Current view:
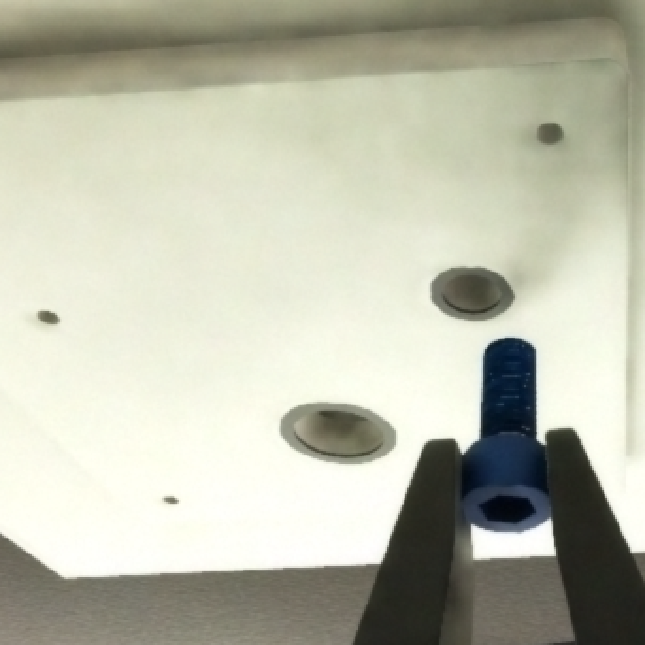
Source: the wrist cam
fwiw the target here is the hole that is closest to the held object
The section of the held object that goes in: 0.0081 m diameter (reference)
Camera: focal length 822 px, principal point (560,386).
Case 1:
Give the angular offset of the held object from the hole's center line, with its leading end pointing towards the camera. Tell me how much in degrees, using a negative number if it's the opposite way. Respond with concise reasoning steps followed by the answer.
If it were straight, the held object would be seen about 52° from end-on
It's seen about 47° from end-on
Its tail end leans 52 - 47 = 5° nearer to the camera, so its leading end points further from the camera
Answer: -5

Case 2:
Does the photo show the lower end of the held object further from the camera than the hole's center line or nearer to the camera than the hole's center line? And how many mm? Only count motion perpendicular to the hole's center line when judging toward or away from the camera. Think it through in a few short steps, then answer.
Leading end at (509,353), hole at (471,295)
Gap along the axis ≈ 8.7 mm
Pushed straight in, it lands at (510,310)
Its miss has a component of 13.9 px further from the camera
Scale that way ≈ 4.2 px/mm
Offset = 13.9 / 4.2 = 3.3 mm
Answer: 3.3 mm further
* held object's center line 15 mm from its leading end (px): (508,431)
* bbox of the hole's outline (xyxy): [441, 274, 500, 314]
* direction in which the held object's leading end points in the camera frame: [-0.03, -0.76, 0.65]
